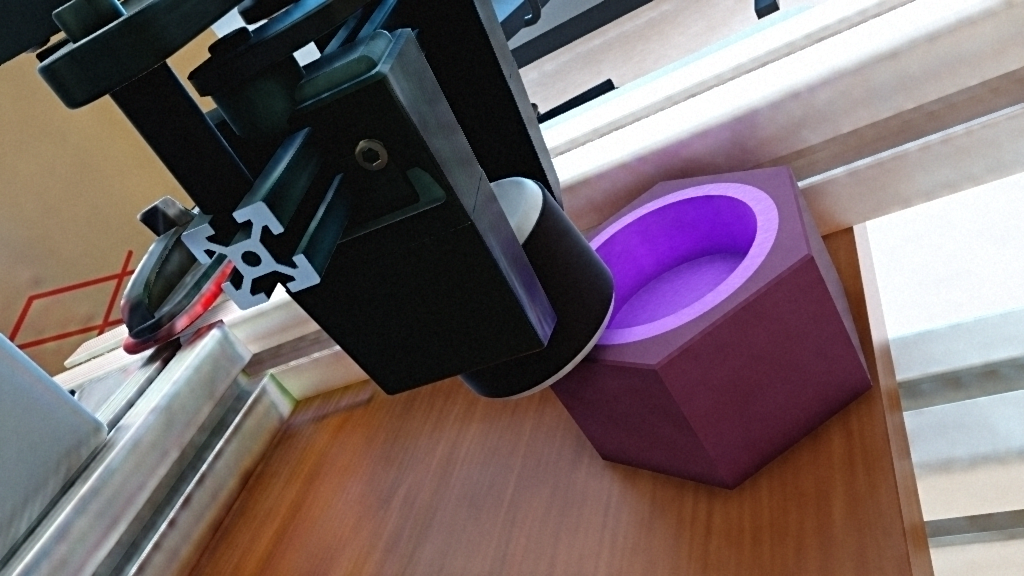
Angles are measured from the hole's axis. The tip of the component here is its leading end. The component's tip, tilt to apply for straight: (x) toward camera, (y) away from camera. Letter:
x
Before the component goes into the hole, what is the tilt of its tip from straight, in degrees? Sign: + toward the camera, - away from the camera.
-1.6°
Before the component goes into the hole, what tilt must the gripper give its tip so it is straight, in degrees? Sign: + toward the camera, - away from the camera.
+1.6°
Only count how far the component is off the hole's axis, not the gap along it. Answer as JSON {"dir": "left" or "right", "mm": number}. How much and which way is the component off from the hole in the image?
{"dir": "left", "mm": 24.9}
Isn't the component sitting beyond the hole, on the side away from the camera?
No
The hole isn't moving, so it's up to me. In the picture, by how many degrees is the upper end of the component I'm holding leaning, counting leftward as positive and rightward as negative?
5.8°
